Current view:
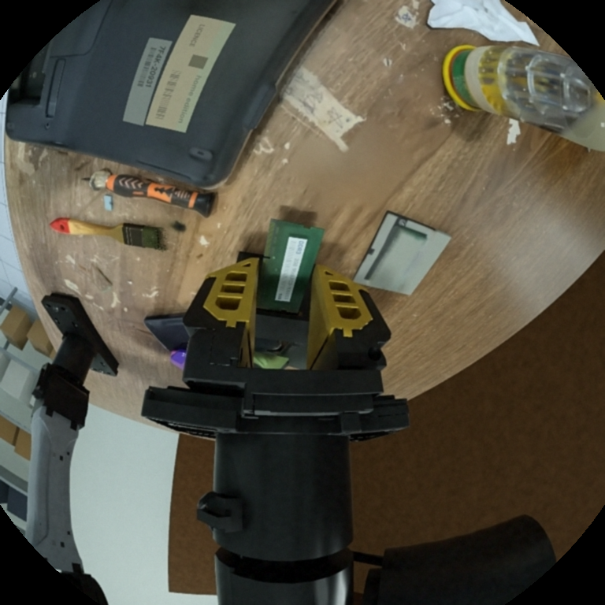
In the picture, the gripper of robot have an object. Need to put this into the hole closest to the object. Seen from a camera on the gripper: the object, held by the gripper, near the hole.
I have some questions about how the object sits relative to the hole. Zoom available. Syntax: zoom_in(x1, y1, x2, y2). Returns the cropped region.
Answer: zoom_in(200, 200, 340, 340)
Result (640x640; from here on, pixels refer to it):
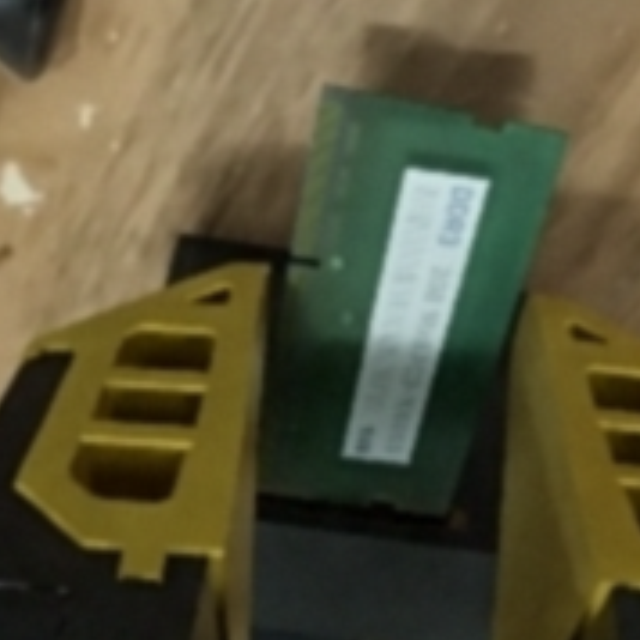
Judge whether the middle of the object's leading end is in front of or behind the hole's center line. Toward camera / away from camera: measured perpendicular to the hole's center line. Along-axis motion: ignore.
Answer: in front
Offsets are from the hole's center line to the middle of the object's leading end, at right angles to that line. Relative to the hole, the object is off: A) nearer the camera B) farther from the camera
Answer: A
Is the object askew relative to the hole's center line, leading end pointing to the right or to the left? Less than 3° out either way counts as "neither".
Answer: neither
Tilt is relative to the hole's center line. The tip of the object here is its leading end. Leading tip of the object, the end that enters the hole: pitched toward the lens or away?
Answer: Toward the lens
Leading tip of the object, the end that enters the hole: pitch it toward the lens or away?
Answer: Away
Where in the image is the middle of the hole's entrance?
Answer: (348, 502)
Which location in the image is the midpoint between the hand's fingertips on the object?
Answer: (393, 313)
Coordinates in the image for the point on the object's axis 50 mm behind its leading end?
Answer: (416, 233)
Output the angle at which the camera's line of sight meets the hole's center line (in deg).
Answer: 42°
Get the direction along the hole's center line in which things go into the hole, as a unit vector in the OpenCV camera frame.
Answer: [-0.25, 0.67, 0.69]
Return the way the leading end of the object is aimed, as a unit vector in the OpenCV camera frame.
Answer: [-0.24, 0.70, 0.67]
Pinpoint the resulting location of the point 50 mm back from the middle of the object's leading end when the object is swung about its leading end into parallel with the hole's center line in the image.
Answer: (422, 242)
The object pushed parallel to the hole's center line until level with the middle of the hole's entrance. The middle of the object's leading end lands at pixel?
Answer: (347, 510)
